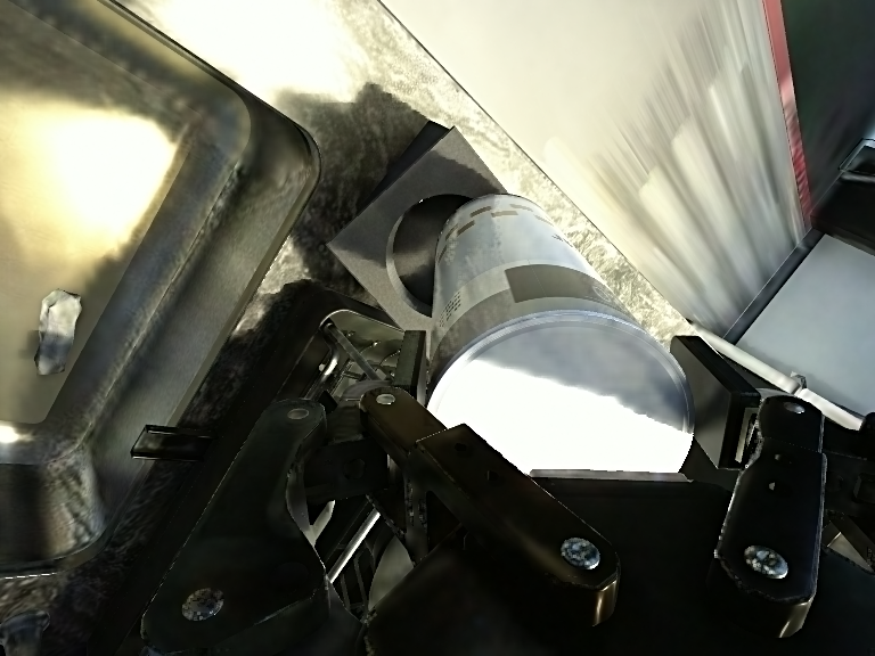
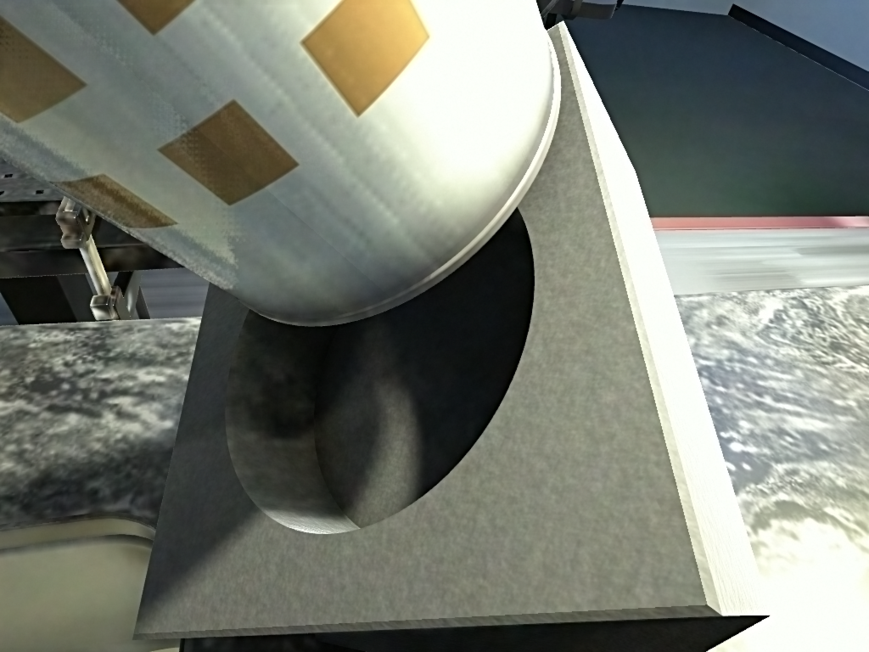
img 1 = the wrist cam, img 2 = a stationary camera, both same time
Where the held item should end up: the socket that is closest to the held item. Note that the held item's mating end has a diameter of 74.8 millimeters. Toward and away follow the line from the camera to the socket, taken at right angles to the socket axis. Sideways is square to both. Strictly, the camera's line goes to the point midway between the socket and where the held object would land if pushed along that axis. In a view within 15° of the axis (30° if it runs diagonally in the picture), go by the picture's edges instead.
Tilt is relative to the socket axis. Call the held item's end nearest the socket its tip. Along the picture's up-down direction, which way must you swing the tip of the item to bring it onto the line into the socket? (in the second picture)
Upward
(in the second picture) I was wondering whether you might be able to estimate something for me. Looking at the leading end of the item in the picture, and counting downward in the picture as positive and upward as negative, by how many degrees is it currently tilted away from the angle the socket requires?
+5°
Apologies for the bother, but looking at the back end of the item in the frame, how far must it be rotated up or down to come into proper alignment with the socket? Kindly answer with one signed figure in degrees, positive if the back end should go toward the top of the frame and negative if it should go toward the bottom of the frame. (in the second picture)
-5°
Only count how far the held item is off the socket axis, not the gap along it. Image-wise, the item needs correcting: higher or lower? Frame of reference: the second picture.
Lower
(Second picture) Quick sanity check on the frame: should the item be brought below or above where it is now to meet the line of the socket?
Below
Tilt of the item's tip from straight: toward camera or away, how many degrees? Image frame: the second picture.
Away, 8°
